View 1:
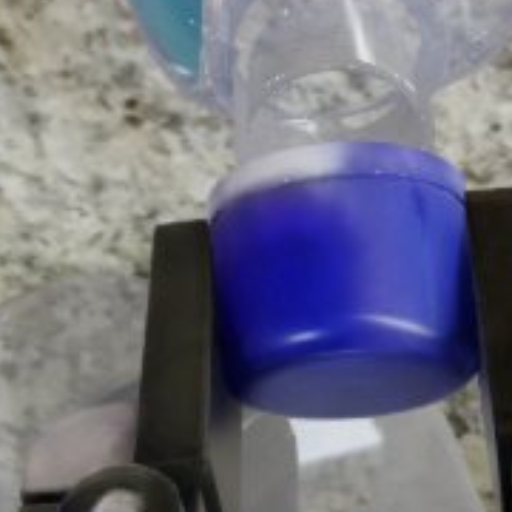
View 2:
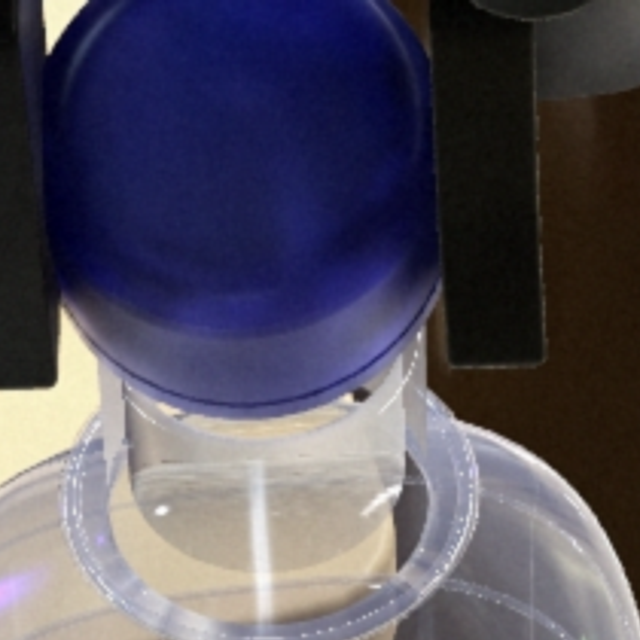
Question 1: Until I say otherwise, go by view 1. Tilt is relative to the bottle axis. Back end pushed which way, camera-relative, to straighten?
Toward the camera.
